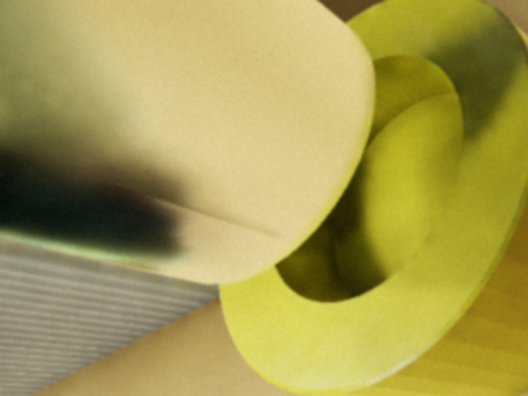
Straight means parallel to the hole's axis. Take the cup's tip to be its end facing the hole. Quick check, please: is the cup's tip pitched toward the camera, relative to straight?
Yes

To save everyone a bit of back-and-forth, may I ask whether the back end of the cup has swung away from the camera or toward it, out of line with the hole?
Away

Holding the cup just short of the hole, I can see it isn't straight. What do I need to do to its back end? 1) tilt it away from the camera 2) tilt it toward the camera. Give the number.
2

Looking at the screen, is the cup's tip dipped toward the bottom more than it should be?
Yes

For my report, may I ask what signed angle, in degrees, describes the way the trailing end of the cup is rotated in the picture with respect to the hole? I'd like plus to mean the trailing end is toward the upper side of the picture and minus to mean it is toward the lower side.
+2.2°

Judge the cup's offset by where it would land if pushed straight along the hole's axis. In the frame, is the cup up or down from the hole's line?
It's down from the line in the frame.

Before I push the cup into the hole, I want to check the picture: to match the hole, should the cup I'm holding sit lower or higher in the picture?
higher

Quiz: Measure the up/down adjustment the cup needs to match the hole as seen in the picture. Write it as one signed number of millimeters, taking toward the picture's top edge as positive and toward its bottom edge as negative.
+3 mm

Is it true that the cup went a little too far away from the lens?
No

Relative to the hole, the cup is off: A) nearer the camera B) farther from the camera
A
